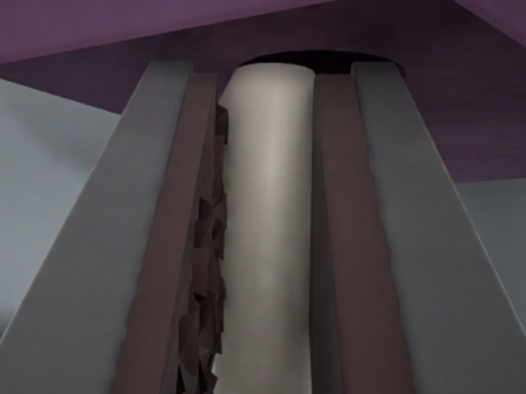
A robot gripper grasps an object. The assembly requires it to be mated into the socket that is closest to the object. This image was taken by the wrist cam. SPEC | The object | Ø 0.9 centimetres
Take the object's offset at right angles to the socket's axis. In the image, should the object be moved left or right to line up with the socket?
Right
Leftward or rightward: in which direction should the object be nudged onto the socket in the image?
Rightward
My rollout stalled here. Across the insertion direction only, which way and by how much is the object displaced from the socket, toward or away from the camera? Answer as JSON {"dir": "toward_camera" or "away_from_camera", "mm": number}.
{"dir": "toward_camera", "mm": 3.5}
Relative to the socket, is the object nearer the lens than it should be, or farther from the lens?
Nearer
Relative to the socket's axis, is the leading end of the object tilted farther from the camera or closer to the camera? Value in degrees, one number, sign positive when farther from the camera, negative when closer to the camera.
-1
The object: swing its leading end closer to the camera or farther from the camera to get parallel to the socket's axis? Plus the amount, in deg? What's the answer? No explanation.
Farther, 1 degree
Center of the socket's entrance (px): (320,73)
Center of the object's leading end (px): (274,67)
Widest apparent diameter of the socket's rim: 172 px
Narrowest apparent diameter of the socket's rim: 45 px
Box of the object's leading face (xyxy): [228, 55, 321, 78]
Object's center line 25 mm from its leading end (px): (264,364)
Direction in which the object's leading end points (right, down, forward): [0.03, -1.00, 0.03]
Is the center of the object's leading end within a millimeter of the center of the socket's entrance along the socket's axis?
Yes
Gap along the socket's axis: 0.4 mm
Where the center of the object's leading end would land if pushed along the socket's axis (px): (274,62)
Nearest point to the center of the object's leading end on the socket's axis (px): (320,78)
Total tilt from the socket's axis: 1 degree
